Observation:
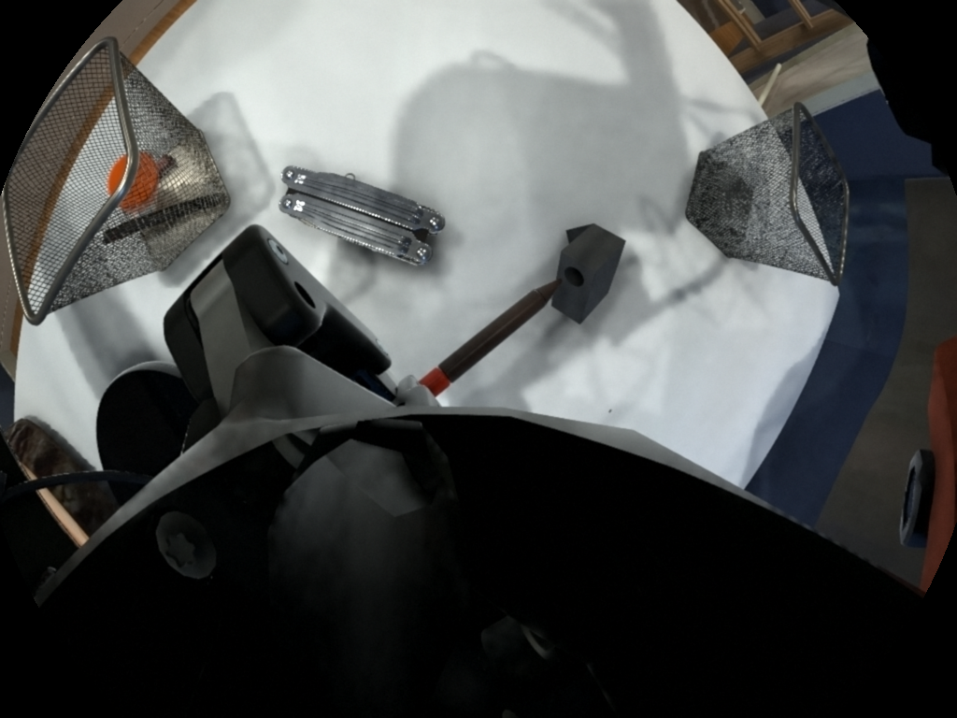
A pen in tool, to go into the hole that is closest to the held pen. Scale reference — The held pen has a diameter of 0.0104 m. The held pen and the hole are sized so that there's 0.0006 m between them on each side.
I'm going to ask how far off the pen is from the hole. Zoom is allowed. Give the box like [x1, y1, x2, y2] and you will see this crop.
[520, 240, 620, 340]
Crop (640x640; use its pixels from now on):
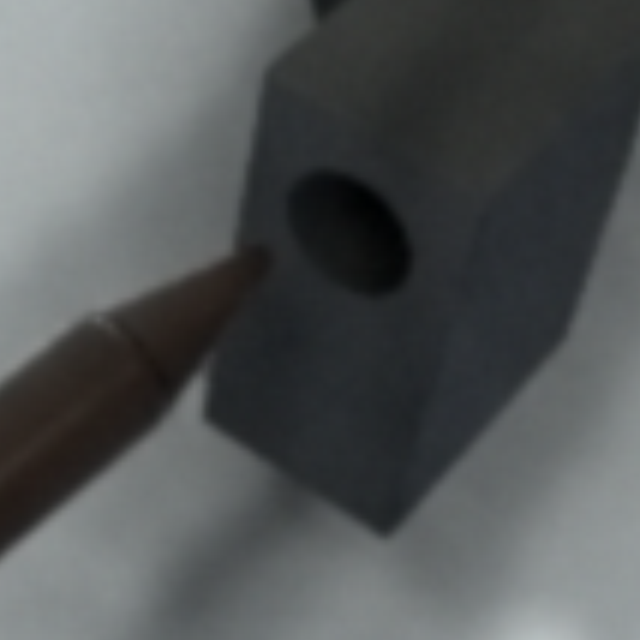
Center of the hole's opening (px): (348, 233)
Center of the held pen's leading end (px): (265, 252)
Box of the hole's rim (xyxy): [286, 169, 411, 296]
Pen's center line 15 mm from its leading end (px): (133, 359)
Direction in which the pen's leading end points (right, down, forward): [0.75, -0.62, 0.21]
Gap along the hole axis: 5.0 mm
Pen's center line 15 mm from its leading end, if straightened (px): (153, 357)
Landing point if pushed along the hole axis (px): (300, 219)
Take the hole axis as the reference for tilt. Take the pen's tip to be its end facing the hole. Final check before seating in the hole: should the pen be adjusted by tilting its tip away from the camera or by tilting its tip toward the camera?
It should be adjusted by tilting its tip 9° away from the camera.
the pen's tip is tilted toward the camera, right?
yes
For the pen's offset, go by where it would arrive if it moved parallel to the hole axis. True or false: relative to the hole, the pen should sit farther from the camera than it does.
False
